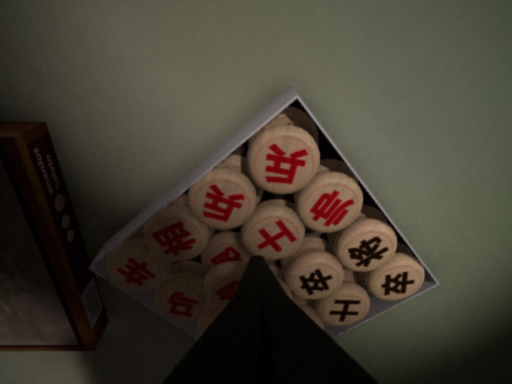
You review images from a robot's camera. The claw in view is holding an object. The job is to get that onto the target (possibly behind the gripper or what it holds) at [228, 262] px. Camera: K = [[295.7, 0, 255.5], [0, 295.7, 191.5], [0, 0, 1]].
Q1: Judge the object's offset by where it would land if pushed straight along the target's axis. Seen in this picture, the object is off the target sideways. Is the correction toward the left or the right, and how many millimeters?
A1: Toward the left, 3.6 mm
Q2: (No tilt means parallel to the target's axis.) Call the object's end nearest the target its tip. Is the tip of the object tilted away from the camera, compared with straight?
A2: No
